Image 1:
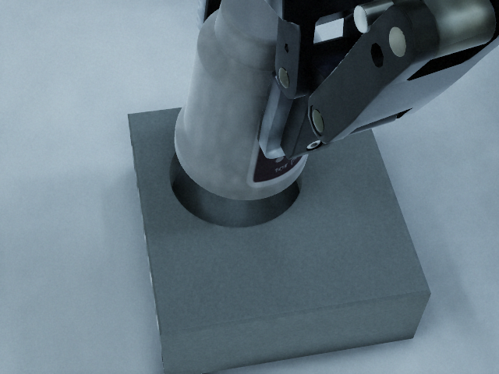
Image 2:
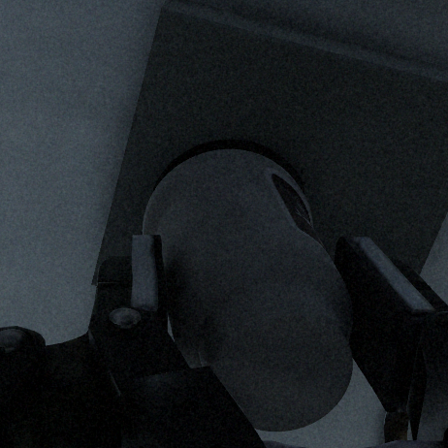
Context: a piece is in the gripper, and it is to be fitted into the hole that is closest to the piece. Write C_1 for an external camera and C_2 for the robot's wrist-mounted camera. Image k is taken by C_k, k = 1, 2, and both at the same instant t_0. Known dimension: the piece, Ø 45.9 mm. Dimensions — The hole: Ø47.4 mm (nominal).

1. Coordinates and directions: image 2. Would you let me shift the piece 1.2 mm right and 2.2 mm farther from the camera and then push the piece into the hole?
No. Swing the piece's rear end 7° left, pivoting on its leading end. Then make that move, and push it straight in.
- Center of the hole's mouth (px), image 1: (236, 172)
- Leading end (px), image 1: (241, 144)
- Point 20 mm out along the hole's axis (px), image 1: (237, 136)
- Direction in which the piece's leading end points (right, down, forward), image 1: [-0.12, 0.51, 0.85]
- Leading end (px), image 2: (224, 227)
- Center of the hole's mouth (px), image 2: (228, 215)
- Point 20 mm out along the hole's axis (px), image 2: (229, 245)
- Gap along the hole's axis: 13.0 mm
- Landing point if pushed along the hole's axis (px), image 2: (224, 209)
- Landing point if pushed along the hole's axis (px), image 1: (240, 167)
